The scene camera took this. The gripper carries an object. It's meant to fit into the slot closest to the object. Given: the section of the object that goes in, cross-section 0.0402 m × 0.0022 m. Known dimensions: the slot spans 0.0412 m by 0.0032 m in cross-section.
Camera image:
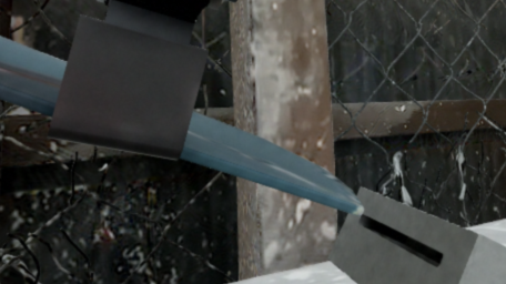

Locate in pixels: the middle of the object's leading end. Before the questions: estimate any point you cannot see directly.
[345, 188]
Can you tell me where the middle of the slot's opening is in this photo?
[394, 236]
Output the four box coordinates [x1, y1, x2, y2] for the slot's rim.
[360, 215, 439, 263]
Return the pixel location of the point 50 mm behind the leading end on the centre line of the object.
[143, 112]
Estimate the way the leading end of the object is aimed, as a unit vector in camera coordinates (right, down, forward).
[0.82, 0.39, 0.41]
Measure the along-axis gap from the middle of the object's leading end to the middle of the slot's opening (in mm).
16.2 mm
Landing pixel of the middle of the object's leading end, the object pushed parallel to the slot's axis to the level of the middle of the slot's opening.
[396, 213]
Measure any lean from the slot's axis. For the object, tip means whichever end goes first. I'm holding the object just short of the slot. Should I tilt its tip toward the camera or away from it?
Toward the camera.
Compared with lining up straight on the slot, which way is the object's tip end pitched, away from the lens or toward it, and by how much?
Away from the lens, 3°
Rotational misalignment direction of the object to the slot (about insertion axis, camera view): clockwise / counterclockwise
clockwise
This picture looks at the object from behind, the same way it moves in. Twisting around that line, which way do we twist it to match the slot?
Counterclockwise.
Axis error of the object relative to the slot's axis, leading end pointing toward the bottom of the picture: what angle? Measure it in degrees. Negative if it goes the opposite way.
-5
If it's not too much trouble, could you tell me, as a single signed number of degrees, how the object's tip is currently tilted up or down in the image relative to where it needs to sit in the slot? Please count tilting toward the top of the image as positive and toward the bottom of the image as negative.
+5°
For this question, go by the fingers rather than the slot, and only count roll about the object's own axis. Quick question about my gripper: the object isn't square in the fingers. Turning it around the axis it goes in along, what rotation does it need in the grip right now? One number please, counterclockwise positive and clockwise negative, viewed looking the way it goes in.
6°
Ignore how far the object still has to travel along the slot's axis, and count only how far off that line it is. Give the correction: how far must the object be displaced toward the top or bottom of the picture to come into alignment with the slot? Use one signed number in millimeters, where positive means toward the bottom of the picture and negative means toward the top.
+5.4 mm
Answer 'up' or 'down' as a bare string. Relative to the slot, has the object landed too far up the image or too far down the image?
up
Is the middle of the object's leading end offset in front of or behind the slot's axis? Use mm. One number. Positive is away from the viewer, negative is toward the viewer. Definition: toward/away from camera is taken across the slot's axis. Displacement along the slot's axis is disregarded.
3.4
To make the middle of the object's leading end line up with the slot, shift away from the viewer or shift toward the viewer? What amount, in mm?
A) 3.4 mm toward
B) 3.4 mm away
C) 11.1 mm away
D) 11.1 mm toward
A
